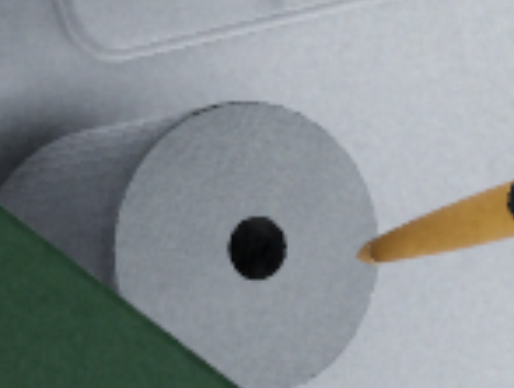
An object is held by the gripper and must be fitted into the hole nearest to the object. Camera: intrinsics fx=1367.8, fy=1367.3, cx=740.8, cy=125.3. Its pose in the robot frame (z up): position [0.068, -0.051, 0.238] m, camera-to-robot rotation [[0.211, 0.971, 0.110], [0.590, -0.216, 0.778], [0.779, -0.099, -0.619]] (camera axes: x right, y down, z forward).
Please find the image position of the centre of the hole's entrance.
x=257, y=248
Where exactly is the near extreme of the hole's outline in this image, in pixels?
x=228, y=250
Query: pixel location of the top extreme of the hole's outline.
x=256, y=216
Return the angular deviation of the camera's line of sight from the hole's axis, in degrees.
32°
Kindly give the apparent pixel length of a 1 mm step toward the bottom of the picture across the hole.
6.4
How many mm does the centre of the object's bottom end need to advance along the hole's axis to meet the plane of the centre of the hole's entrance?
17.6 mm
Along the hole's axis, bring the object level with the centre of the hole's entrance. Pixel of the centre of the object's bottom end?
x=289, y=262
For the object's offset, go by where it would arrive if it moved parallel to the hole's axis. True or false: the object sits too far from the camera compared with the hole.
True
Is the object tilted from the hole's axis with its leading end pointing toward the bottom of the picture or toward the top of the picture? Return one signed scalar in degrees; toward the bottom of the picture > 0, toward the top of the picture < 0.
8
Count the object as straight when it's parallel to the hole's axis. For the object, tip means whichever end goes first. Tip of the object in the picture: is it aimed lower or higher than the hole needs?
lower
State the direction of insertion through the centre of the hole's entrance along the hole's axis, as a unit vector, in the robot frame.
[0.00, 0.00, -1.00]
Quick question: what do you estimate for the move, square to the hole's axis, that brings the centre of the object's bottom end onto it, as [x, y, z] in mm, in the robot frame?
[-3.7, -4.7, 0.0]
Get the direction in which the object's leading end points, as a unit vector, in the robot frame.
[0.14, 0.02, -0.99]
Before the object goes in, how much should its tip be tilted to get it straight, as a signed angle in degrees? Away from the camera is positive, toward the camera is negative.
-3°
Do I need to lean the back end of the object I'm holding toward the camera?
No.
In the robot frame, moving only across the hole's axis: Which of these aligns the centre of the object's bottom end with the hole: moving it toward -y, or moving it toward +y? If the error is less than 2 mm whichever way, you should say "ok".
-y
